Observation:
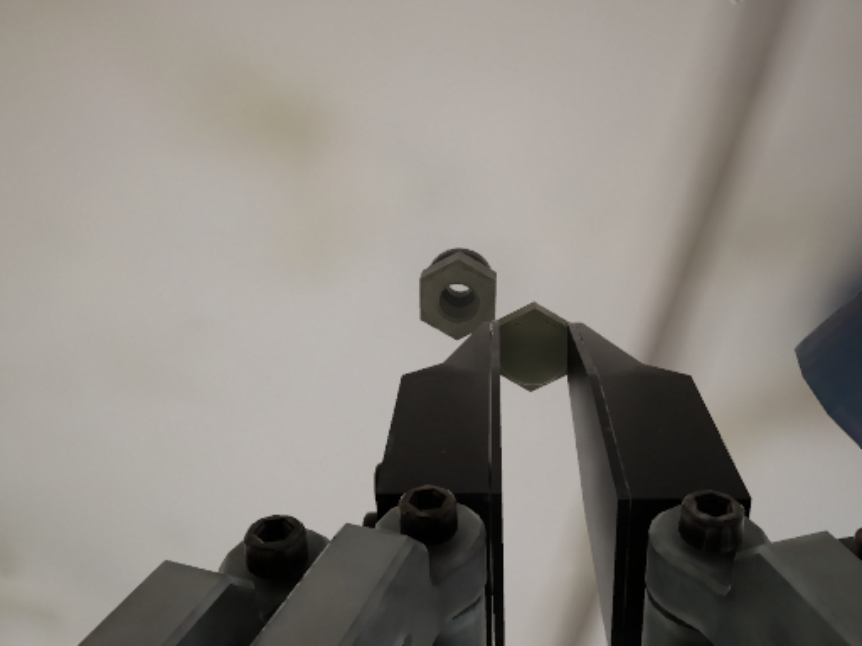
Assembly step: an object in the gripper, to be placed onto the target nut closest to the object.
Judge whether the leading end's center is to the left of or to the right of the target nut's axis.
Right
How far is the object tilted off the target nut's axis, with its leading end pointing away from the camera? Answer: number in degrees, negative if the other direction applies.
1
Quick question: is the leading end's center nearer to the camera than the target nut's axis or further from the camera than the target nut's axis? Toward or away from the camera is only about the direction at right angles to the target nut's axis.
Further
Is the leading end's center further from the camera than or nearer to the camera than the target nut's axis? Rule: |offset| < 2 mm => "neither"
neither
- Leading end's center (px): [531, 341]
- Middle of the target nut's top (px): [457, 302]
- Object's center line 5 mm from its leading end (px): [533, 353]
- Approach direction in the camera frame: [0.09, -0.38, 0.92]
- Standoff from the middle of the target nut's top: 0.0125 m
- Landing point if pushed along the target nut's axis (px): [530, 313]
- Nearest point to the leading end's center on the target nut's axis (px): [453, 328]
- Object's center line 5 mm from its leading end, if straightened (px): [532, 354]
